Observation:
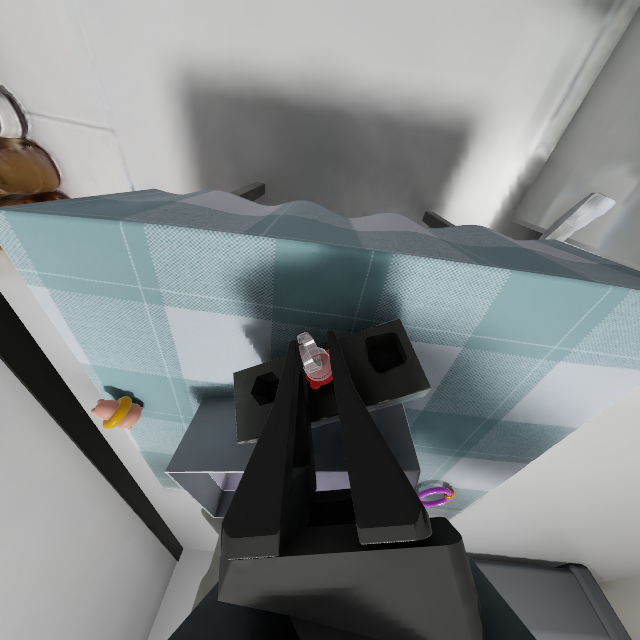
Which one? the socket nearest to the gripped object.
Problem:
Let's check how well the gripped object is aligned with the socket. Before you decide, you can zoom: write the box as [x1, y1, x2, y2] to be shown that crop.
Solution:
[270, 320, 370, 420]
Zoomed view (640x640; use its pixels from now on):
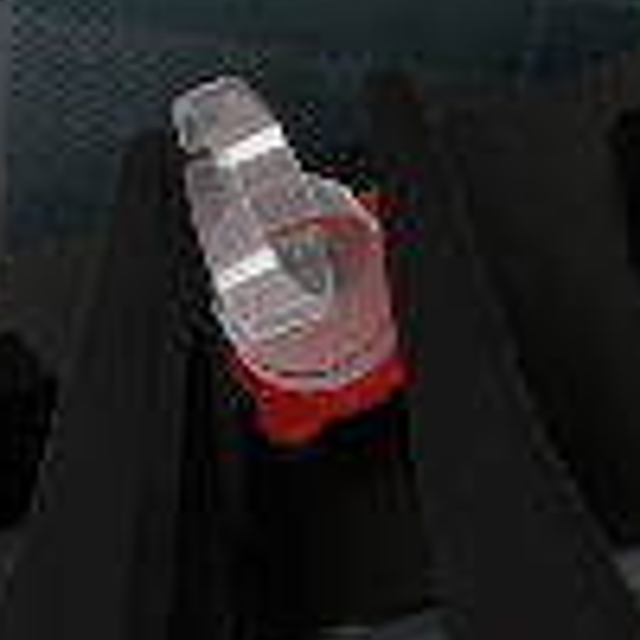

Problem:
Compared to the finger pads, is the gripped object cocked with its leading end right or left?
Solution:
Right

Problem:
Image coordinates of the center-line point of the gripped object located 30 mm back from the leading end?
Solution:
[214, 158]

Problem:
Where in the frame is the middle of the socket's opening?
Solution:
[340, 323]

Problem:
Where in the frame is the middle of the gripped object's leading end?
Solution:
[334, 314]

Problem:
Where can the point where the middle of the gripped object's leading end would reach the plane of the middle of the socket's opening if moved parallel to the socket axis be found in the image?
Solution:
[343, 323]

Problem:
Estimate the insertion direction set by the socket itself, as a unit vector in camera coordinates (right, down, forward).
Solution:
[0.26, 0.41, 0.87]

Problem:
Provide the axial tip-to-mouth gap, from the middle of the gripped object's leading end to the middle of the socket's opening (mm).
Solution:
3 mm

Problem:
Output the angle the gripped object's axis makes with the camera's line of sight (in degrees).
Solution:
29 deg

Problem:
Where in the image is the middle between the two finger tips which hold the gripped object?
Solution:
[277, 119]

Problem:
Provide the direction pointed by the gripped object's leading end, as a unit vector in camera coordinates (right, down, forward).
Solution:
[0.31, 0.55, 0.78]

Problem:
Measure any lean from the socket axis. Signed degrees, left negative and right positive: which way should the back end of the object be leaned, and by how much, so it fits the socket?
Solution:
+3°

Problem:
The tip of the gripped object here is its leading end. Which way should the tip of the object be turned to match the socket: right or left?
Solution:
Left

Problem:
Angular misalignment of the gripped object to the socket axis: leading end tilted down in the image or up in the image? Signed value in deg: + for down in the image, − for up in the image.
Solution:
10

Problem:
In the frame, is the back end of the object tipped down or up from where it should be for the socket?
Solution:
up
